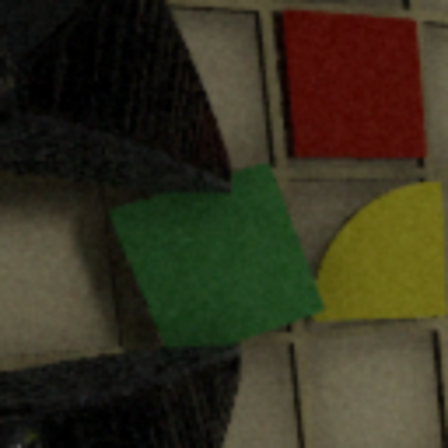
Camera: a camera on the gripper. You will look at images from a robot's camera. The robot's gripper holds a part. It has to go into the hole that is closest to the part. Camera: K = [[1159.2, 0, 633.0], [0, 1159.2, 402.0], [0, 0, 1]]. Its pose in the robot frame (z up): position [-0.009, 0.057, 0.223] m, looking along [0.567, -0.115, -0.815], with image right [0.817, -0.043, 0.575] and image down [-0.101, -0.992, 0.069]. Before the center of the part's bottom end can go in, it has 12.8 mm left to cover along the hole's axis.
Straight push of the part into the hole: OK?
No. Tilt the part's back end 9 degrees right, pivoting on its leading end. Twist it 16 degrees clockwise, as seen from its back end. Shift the part 2.0 mm right and 0.9 mm up in the image. Then guide it straight in.
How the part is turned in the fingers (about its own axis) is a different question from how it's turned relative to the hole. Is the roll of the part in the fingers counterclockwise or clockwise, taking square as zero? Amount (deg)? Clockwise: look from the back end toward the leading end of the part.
Counterclockwise, 18 degrees
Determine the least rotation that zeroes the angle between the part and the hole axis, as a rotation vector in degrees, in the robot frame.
[0, 9, 0]
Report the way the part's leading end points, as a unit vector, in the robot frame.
[0.15, 0.00, -0.99]
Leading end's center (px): (217, 263)
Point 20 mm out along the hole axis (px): (242, 256)
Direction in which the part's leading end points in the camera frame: [-0.44, -0.09, 0.89]
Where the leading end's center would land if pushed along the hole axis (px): (197, 265)
